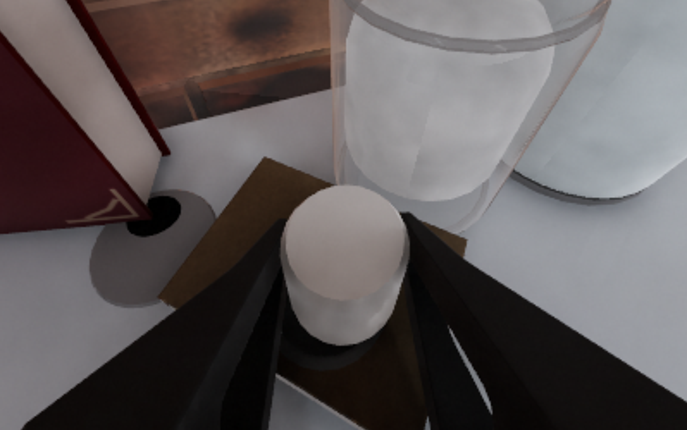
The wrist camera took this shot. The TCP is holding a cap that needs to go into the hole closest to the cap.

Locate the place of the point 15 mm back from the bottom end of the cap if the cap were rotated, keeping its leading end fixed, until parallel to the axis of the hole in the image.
[344, 263]

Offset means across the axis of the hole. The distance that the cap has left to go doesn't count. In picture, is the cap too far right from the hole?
Yes

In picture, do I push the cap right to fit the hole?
No

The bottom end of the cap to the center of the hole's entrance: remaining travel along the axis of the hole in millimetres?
4.0 mm

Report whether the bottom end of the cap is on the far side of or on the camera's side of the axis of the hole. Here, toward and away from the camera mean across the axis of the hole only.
far side

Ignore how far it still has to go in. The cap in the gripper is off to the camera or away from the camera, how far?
Away from the camera, 1.6 mm.

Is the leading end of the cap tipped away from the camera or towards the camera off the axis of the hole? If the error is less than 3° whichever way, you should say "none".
towards

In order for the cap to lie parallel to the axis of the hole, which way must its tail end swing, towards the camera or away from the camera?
towards

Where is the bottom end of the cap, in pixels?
[343, 279]

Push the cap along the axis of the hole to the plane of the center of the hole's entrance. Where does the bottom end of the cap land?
[343, 283]

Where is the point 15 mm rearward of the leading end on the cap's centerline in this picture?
[344, 259]
